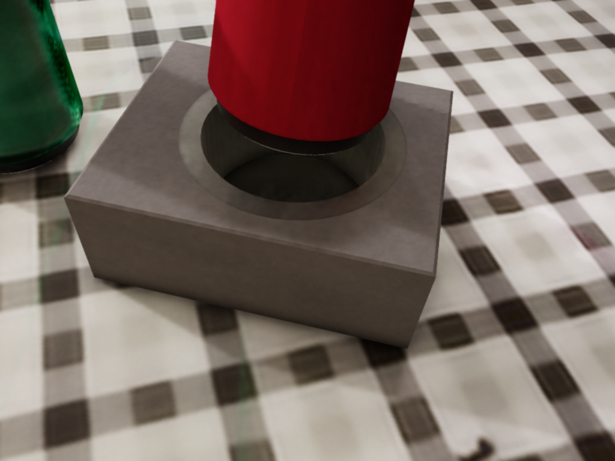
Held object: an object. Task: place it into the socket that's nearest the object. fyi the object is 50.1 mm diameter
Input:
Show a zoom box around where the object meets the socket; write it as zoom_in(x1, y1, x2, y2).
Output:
zoom_in(30, 0, 370, 340)
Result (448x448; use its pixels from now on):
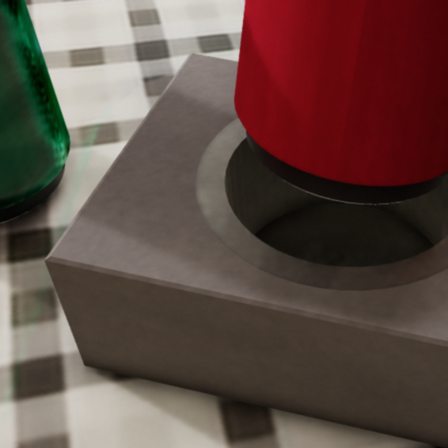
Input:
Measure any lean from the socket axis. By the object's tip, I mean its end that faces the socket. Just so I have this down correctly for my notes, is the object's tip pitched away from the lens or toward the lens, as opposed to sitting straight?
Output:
Toward
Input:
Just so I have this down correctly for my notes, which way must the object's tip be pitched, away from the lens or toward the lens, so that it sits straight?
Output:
Away
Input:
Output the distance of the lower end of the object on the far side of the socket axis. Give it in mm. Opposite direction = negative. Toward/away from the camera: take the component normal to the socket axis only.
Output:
+6.8
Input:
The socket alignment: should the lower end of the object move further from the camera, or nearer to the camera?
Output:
nearer
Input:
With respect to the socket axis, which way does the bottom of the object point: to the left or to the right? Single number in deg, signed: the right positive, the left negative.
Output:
-6
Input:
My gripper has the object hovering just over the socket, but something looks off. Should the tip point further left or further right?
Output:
Further right.
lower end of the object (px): [350, 143]
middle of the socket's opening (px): [347, 178]
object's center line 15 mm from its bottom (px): [361, 79]
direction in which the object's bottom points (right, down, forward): [-0.16, 0.71, 0.69]
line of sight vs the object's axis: 58 degrees
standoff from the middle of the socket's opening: 3.9 mm
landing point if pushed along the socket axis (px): [349, 157]
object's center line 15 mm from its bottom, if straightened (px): [354, 83]
